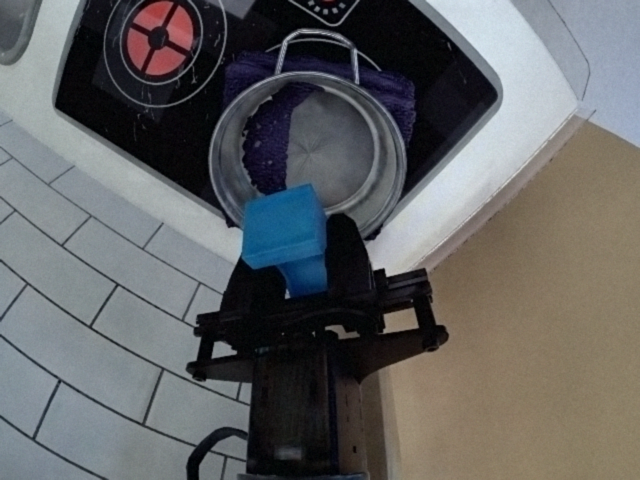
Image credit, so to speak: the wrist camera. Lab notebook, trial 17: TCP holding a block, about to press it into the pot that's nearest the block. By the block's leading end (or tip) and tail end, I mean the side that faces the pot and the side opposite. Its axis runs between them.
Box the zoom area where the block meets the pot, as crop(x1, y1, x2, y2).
crop(100, 40, 470, 410)
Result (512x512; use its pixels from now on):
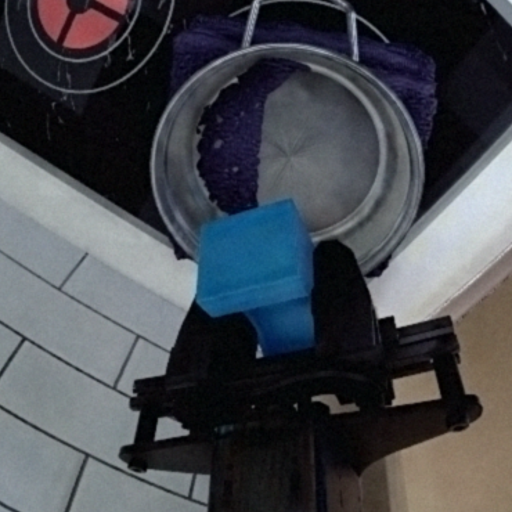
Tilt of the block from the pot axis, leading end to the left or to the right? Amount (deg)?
10 deg left
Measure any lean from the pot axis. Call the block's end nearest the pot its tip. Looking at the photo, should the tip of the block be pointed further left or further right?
It should be pointed further right.
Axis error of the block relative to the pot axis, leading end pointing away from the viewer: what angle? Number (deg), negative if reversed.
-19
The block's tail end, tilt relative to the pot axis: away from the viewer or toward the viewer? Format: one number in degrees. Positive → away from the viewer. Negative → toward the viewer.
19
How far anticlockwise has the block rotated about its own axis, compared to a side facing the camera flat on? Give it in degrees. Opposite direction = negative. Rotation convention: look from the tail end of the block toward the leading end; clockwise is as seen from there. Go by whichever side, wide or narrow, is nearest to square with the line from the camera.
17
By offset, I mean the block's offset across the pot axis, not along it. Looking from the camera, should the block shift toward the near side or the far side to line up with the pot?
Near side
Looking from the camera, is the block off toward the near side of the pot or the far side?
Far side
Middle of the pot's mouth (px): (284, 185)
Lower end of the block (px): (280, 267)
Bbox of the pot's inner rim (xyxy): [155, 49, 418, 292]
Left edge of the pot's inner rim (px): (154, 167)
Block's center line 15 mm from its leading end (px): (282, 304)
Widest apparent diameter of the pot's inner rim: 263 px
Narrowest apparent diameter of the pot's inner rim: 241 px
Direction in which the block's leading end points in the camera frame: [-0.09, -0.82, 0.56]
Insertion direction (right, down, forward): [0.03, -0.58, 0.81]
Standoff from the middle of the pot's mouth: 1.52 cm
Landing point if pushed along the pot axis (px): (283, 244)
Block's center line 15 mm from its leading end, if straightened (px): (276, 294)
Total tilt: 21 deg
